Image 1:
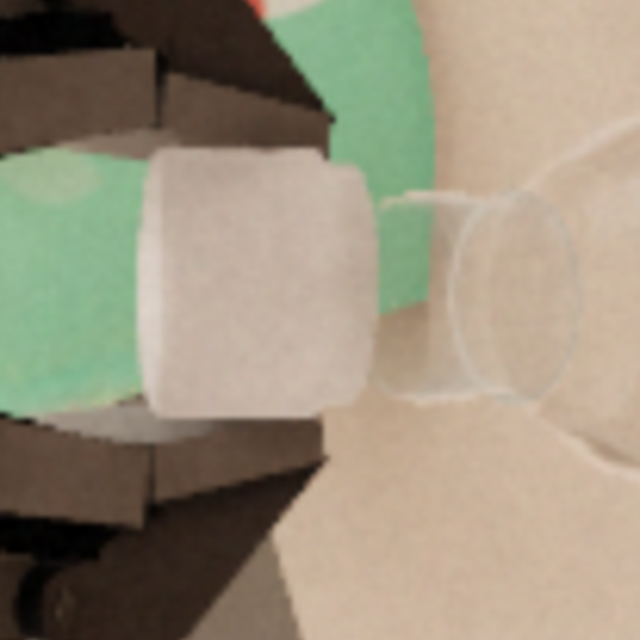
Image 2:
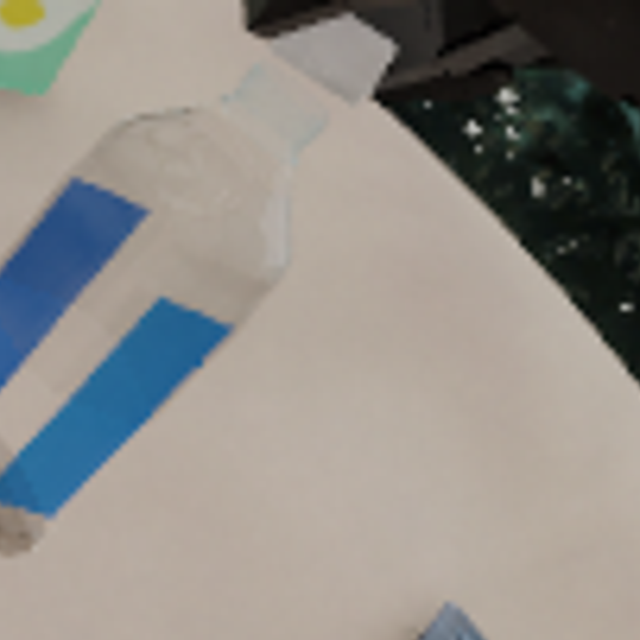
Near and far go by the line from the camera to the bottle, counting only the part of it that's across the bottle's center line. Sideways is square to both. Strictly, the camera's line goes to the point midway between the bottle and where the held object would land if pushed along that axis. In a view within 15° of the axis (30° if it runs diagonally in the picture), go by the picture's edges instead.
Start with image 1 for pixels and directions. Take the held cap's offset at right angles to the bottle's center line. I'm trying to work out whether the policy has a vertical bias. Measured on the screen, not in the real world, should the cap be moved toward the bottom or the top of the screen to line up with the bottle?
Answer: Bottom

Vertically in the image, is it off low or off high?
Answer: High

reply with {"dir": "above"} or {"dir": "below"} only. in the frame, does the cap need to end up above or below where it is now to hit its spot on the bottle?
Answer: {"dir": "below"}

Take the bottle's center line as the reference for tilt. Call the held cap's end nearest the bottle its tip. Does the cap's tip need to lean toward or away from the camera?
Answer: It needs to lean away from the camera.

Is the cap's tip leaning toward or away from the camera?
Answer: It's leaning toward the camera.
